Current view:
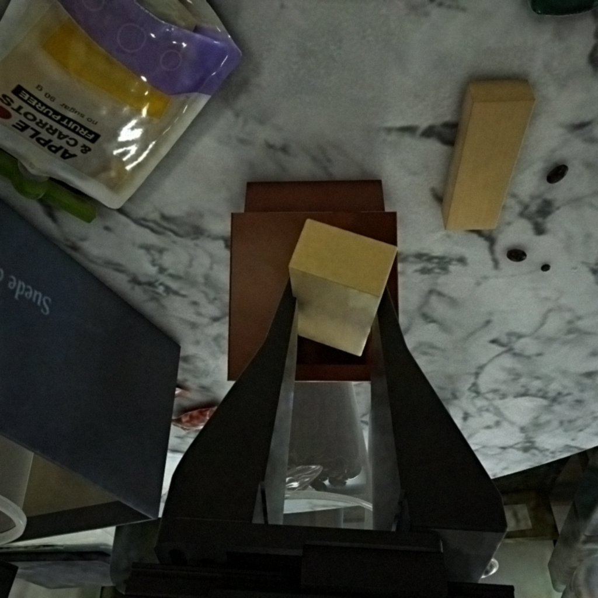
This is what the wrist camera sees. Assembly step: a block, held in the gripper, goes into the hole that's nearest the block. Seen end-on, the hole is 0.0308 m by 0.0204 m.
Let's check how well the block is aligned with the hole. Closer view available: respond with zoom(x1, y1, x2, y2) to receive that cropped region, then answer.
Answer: zoom(240, 220, 410, 390)
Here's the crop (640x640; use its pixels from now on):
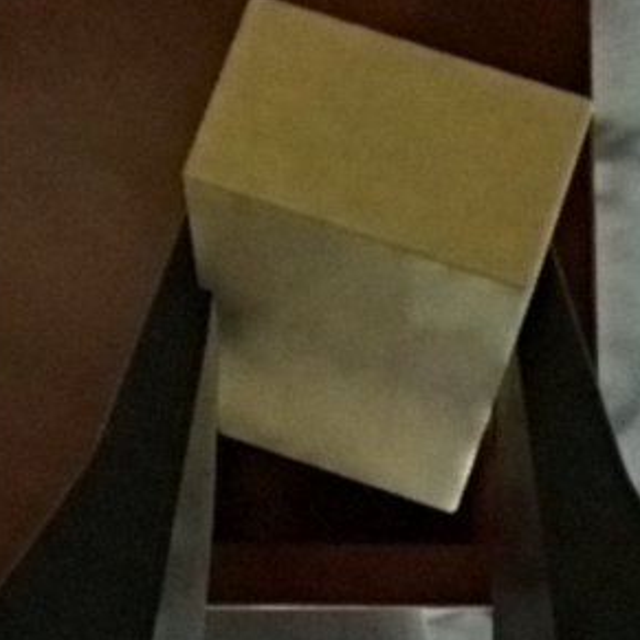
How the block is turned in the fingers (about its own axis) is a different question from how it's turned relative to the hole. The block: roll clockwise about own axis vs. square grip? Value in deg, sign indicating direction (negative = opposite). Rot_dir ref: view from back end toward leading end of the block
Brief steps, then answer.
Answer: Across its leading end, its midline runs from (241, 367) to (477, 447)
Square in the fingers, that would run from (234, 402) to (483, 412)
So it's rolled about 17° clockwise
So: 17
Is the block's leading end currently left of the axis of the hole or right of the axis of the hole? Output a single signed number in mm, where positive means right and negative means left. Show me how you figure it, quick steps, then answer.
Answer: Leading end at (358, 407), hole at (343, 444)
Gap along the axis ≈ 5.3 mm
Pushed straight in, it lands at (357, 412)
Its miss has a component of 14.1 px right
Scale that way ≈ 9.71 px/mm
Offset = 14.1 / 9.71 = 1.5 mm
So: 1.5
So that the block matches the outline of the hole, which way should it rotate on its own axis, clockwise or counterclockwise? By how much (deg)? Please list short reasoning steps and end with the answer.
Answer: Across its leading end, its midline runs from (241, 367) to (477, 447)
Matched to the hole, that would run from (234, 406) to (483, 407)
So it's rolled about 19° clockwise
So: 19 deg counterclockwise
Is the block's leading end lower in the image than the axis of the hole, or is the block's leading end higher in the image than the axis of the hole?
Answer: Higher
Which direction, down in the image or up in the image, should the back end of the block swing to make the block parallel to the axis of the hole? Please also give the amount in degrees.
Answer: 9 deg down
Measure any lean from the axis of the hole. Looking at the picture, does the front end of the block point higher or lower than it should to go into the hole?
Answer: lower
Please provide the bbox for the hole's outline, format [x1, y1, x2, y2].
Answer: [193, 346, 494, 544]
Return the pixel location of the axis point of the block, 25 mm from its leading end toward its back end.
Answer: (366, 337)
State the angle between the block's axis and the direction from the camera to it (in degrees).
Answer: 14
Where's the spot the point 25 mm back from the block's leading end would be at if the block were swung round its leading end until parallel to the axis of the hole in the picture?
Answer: (365, 380)
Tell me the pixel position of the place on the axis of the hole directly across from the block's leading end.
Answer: (344, 440)
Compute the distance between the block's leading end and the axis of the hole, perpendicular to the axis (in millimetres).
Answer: 3.6
